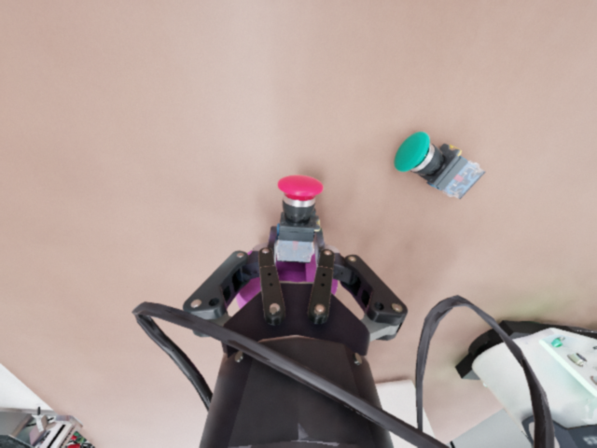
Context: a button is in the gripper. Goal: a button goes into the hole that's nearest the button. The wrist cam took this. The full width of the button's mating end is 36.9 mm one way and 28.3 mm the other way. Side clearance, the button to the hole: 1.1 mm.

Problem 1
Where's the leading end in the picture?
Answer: (293, 254)

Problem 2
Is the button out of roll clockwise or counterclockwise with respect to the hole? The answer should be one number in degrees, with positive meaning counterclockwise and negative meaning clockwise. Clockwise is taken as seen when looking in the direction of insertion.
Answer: 1

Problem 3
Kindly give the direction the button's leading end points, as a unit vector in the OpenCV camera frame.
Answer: [-0.09, 0.86, 0.51]

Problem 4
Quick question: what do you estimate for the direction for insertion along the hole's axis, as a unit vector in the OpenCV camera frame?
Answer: [-0.10, 0.85, 0.51]

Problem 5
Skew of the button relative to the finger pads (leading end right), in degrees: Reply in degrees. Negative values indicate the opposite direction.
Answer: -3

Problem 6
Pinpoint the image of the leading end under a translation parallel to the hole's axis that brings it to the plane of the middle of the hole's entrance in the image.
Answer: (292, 265)

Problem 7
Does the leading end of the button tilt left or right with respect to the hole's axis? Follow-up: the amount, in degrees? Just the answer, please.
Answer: 1° right

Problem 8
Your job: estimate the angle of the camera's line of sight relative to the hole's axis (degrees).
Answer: 46

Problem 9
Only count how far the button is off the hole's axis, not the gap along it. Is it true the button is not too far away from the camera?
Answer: No

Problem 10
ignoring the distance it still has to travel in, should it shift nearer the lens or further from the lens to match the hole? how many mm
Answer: nearer the lens, 9.5 mm

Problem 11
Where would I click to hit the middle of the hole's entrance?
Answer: (287, 271)
